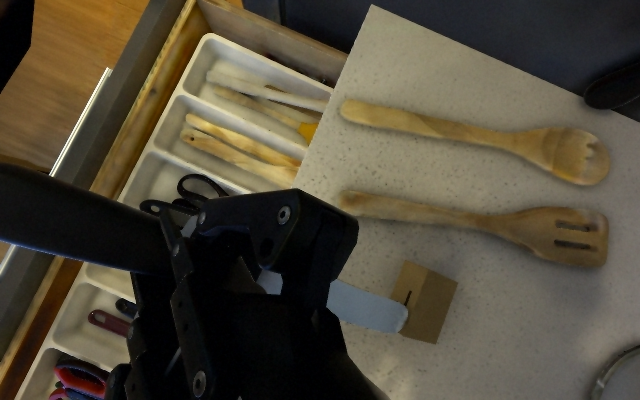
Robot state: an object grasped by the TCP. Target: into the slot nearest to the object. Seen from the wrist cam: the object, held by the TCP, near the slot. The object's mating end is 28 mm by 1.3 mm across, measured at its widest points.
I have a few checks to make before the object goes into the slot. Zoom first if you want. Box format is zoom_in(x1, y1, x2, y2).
zoom_in(310, 260, 450, 400)
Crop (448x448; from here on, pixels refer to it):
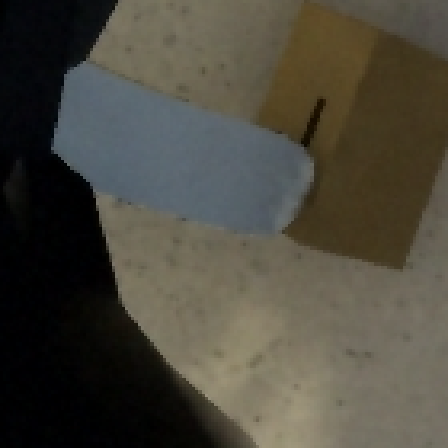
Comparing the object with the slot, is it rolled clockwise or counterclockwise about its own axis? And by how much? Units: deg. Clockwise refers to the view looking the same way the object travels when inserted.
3° clockwise
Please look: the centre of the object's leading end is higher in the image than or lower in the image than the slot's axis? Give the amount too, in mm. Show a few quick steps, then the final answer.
Leading end at [306, 196], slot at [303, 148]
Gap along the axis ≈ 0.2 mm
Pushed straight in, it lands at [307, 196]
Its miss has a component of 44.9 px toward the bottom of the picture
Scale that way ≈ 3.87 px/mm
Offset = 44.9 / 3.87 = 11.6 mm
So: 11.6 mm lower
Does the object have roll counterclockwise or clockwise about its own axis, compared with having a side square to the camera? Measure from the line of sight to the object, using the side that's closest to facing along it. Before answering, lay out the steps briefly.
Across its leading end, its midline runs from [297, 218] to [316, 174]
Square to the camera, that would run from [302, 221] to [311, 172]
So it's rolled about 16° clockwise
So: clockwise
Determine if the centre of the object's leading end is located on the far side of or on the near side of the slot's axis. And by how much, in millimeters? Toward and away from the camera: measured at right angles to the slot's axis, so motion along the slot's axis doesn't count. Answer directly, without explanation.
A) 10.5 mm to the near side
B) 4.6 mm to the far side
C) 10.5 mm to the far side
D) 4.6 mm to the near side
D
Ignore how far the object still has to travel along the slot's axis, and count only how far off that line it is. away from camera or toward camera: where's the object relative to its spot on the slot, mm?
toward camera, 4.6 mm
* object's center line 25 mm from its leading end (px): [245, 179]
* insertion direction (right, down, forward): [0.76, 0.39, 0.53]
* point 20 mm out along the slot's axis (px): [256, 132]
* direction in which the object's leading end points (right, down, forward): [0.76, 0.38, 0.52]
